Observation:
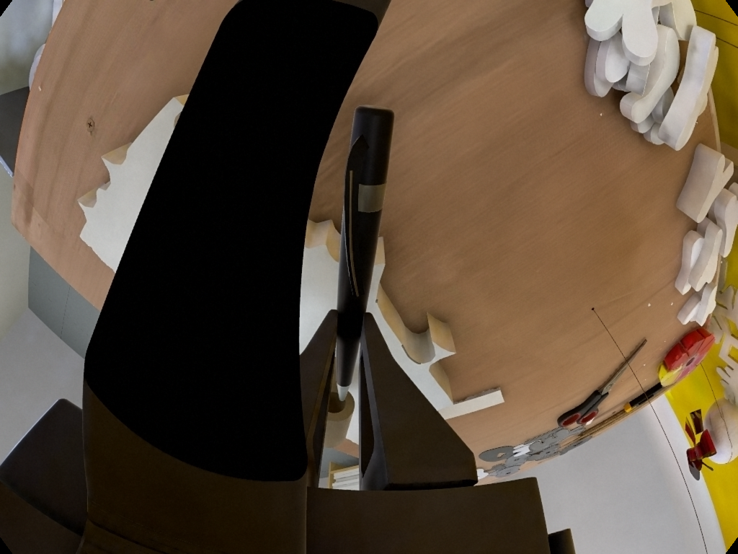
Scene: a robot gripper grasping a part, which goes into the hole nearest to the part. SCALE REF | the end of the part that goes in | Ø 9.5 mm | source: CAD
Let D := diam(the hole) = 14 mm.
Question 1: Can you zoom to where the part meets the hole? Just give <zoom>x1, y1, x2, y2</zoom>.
<zoom>290, 350, 390, 450</zoom>
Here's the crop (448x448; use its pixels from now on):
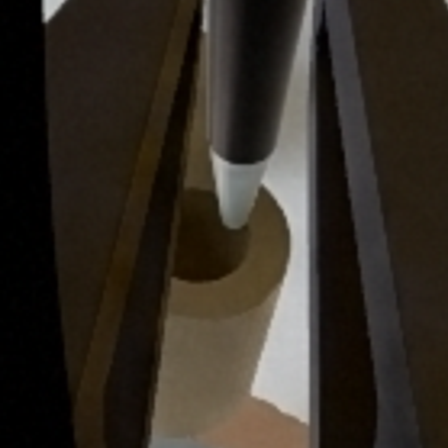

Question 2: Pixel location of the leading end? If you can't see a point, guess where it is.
[233, 222]

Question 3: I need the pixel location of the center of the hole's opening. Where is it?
[195, 234]

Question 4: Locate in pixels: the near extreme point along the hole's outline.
[185, 281]

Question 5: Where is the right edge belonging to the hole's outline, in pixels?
[250, 245]

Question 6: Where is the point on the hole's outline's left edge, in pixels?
[140, 222]

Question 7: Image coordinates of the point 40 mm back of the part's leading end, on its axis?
[253, 33]

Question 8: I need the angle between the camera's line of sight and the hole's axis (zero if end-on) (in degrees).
30°

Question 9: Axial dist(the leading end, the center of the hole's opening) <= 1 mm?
Yes

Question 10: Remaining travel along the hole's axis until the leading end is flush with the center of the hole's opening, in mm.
0.4 mm

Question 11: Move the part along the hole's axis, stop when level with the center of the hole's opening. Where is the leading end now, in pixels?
[233, 223]

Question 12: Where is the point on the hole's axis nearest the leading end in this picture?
[195, 232]

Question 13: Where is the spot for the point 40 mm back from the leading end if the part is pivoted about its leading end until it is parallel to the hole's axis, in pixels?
[276, 30]

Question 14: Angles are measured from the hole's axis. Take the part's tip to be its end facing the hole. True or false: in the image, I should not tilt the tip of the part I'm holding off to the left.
False

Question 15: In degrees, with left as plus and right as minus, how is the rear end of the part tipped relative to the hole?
+3°

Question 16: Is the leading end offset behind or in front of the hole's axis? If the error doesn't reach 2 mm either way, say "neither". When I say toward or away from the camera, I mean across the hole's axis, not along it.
Behind

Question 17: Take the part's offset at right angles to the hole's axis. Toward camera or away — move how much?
2.7 mm toward the camera.

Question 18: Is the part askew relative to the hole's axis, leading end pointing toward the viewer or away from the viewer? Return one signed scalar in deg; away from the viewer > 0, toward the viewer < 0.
1
